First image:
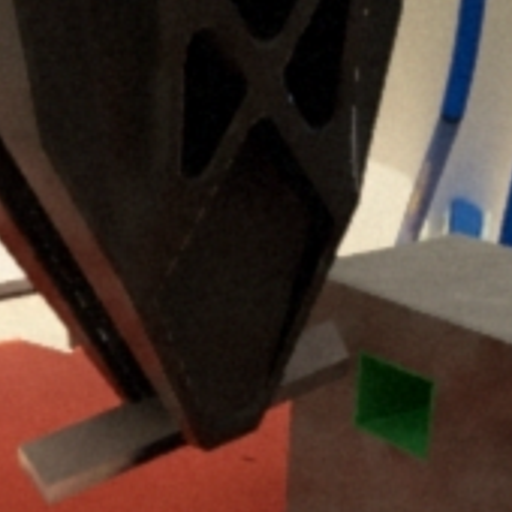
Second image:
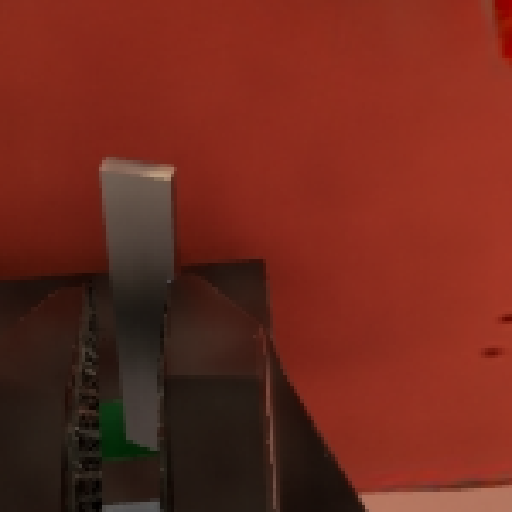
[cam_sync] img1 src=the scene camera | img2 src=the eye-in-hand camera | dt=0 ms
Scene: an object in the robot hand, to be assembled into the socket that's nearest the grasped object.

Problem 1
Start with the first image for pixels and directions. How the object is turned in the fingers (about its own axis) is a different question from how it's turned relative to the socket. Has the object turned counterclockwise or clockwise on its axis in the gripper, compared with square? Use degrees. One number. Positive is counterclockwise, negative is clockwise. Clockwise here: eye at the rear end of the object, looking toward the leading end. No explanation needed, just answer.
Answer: -15

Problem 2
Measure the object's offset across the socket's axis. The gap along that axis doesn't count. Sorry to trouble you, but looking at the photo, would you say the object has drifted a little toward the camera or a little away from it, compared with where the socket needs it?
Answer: away

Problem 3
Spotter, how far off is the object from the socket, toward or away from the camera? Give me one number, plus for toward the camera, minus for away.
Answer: -2.0 mm

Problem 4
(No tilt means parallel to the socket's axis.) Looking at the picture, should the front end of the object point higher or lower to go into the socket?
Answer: lower

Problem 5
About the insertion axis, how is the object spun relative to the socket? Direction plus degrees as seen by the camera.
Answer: CW 16°

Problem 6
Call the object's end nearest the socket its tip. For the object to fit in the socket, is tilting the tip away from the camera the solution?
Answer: Yes

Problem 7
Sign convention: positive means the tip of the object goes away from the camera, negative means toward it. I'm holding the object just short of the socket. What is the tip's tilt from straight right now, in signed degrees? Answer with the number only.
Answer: -4

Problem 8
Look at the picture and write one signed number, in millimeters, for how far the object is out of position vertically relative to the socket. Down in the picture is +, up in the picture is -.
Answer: -5.9 mm
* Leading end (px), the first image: x=345, y=342
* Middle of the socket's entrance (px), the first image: x=392, y=404
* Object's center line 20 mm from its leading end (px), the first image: x=146, y=425
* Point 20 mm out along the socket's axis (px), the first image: x=195, y=452
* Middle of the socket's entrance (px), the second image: x=115, y=430
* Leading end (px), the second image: x=161, y=450
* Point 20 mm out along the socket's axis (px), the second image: x=100, y=283
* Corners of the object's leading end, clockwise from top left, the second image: x=138, y=440, x=188, y=446, x=183, y=460, x=133, y=454
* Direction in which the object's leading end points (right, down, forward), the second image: [0.02, 0.85, 0.52]
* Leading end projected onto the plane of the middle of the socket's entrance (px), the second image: x=162, y=467
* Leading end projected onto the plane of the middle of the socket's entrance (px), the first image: x=369, y=337

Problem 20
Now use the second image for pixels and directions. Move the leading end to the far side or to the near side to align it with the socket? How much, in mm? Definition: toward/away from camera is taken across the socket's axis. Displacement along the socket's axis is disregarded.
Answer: 4.8 mm to the far side

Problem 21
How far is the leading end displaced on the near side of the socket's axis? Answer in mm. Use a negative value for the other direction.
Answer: +4.8
